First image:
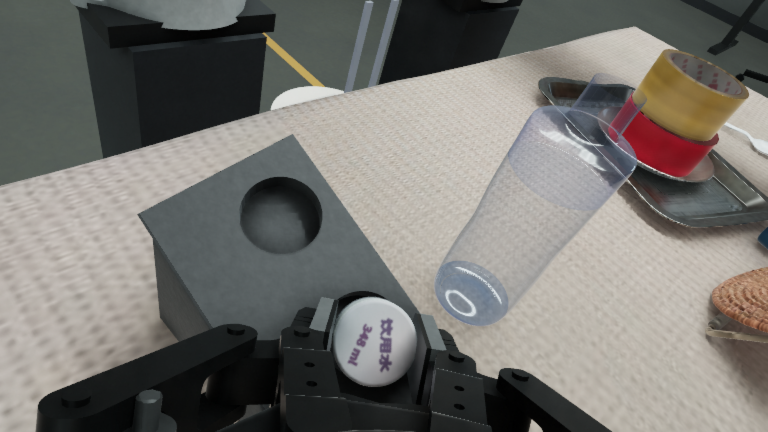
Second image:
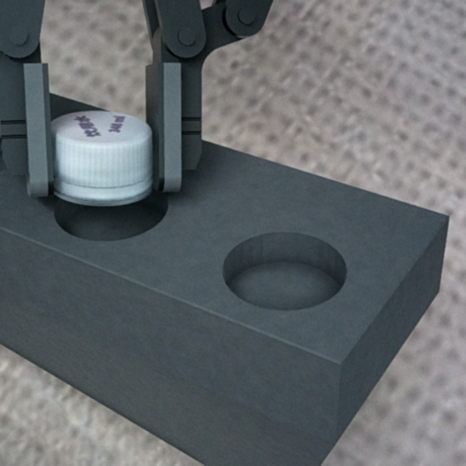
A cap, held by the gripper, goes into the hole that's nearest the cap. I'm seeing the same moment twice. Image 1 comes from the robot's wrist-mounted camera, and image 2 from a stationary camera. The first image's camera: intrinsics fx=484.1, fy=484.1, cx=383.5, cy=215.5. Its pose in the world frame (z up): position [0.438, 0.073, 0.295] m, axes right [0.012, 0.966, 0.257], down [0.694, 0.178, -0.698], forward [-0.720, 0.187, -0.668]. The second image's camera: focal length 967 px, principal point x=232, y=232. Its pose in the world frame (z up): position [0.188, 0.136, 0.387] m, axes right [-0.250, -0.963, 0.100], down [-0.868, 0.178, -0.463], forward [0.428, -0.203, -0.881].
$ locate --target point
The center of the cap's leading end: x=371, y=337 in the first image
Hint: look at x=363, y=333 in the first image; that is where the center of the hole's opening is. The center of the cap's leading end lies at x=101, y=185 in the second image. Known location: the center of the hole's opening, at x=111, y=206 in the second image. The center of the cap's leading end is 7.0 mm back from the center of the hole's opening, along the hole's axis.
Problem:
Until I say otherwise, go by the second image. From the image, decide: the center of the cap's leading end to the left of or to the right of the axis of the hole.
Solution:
left
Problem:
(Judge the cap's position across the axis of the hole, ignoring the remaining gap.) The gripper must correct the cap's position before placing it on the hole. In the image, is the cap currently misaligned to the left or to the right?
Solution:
To the left
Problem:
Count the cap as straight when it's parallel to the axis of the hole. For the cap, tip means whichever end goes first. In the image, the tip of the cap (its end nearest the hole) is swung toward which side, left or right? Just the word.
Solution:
left
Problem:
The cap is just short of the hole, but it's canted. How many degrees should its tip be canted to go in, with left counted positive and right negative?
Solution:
-7°
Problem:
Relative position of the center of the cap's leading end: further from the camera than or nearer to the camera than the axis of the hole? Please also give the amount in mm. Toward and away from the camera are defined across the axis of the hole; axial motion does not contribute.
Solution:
further, 1.6 mm
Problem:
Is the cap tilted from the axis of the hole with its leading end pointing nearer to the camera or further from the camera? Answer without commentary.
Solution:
nearer
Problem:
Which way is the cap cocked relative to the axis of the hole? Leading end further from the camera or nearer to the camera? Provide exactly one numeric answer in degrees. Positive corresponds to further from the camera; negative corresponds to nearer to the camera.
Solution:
-11
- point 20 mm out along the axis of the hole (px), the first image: x=374, y=328
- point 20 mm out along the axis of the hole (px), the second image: x=104, y=150
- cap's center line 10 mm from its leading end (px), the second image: x=101, y=154
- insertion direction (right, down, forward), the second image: [0.02, 0.80, 0.60]
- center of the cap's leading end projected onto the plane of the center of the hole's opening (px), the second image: x=103, y=204
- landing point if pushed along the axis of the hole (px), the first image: x=367, y=338
